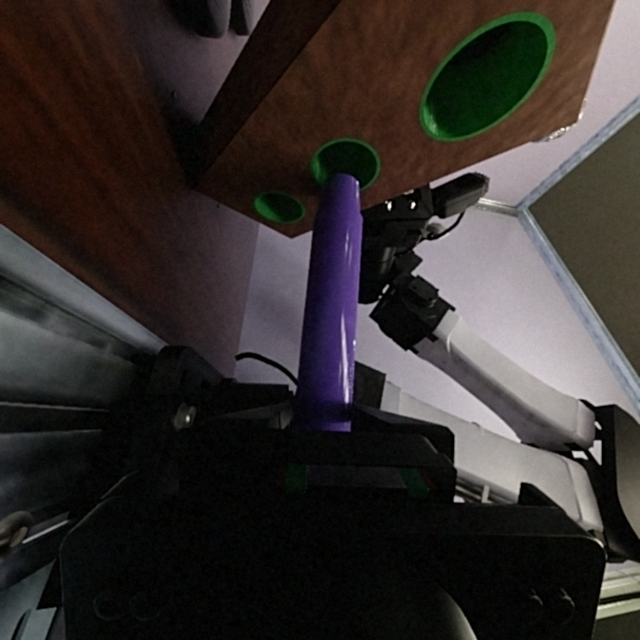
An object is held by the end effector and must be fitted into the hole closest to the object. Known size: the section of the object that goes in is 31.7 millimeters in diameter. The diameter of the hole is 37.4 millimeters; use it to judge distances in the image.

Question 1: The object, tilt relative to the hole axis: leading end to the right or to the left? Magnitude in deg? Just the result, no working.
right, 1°

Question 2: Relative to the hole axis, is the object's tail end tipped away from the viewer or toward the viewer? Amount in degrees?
0°

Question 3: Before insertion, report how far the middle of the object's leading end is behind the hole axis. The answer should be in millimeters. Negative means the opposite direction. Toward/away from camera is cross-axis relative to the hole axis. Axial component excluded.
+11.9

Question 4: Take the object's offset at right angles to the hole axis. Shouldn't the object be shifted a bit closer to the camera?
Yes

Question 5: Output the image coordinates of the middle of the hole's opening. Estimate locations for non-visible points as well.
(344, 170)

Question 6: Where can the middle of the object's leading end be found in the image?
(340, 186)

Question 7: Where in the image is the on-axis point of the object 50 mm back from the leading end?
(334, 260)

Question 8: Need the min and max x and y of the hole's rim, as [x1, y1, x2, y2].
[313, 141, 376, 192]

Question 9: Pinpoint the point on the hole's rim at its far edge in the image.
(343, 192)

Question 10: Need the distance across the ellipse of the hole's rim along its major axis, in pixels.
64 px

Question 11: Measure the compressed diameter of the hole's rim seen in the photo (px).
51 px

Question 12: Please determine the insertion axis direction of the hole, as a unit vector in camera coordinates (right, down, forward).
[0.06, -0.99, 0.08]

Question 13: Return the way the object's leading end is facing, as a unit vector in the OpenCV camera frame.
[0.08, -0.99, 0.07]

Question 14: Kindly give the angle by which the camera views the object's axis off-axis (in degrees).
53°

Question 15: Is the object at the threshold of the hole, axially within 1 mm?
yes

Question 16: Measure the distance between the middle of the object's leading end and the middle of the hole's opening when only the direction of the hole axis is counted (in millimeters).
0.9 mm

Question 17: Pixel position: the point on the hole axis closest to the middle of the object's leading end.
(344, 172)

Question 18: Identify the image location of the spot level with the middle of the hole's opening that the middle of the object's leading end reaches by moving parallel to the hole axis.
(340, 185)
